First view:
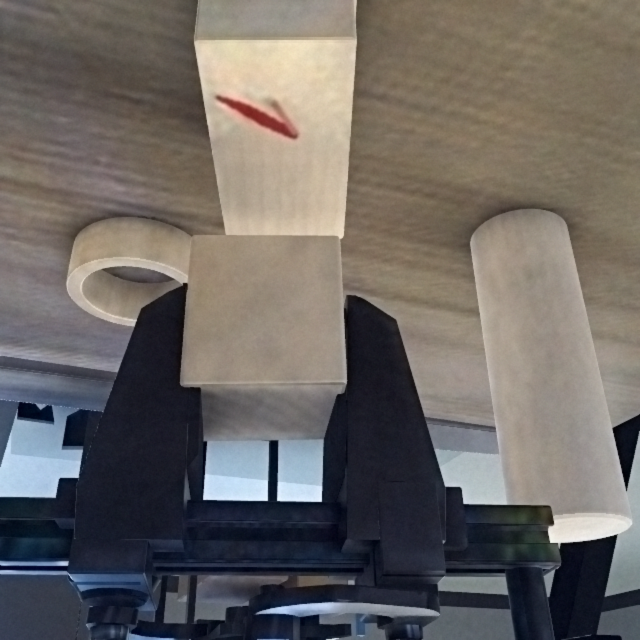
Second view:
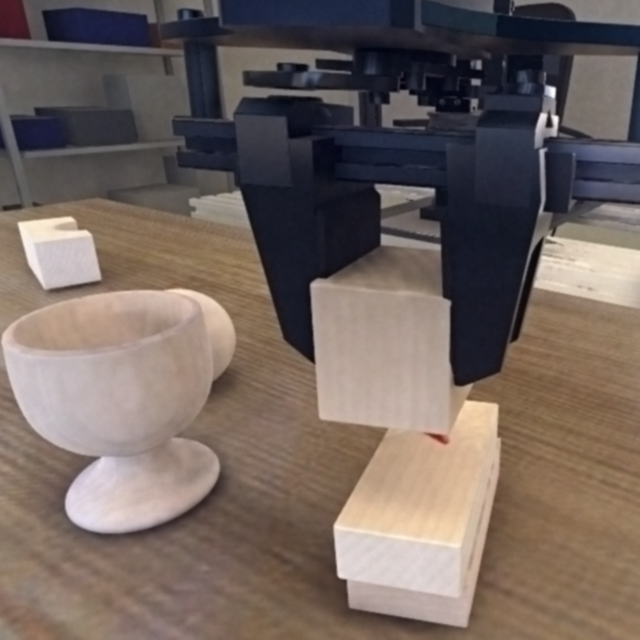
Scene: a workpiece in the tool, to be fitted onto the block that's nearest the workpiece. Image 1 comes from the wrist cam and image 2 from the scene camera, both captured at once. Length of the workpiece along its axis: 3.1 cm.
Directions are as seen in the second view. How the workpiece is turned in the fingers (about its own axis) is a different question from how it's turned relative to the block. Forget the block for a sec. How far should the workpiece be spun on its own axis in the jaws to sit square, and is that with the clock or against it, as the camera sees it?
3 degrees with the clock
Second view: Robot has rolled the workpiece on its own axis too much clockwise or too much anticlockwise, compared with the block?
clockwise
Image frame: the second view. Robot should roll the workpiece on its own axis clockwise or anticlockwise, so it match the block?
anticlockwise
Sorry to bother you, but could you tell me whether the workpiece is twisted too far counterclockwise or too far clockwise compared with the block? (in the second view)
Clockwise
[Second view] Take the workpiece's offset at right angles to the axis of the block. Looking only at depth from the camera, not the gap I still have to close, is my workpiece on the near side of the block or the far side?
It's on the near side.
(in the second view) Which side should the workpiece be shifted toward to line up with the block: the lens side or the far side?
the far side
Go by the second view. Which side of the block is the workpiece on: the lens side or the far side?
the lens side
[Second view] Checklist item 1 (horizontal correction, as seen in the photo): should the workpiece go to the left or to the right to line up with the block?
Right
